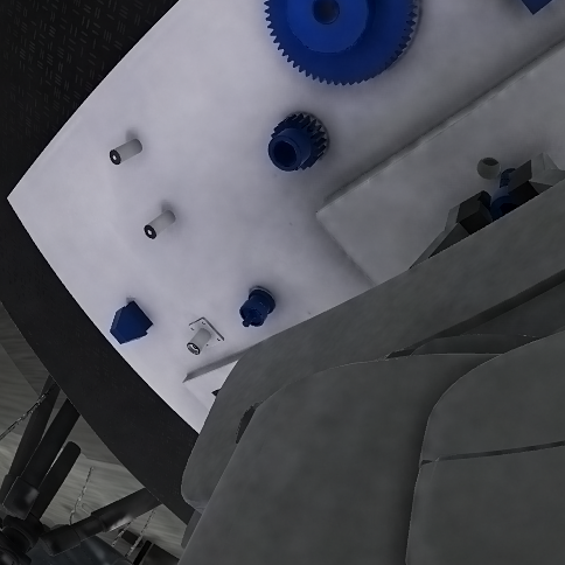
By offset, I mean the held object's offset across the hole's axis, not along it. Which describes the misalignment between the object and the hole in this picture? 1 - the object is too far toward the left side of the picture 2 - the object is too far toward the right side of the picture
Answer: 2

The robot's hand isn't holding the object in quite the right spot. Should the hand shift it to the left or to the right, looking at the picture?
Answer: It should shift it to the left.

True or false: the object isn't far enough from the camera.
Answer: False

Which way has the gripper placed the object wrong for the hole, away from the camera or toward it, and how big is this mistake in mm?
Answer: Away from the camera, 1.6 mm.

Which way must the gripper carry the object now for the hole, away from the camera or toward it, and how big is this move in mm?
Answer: Toward the camera, 1.6 mm.
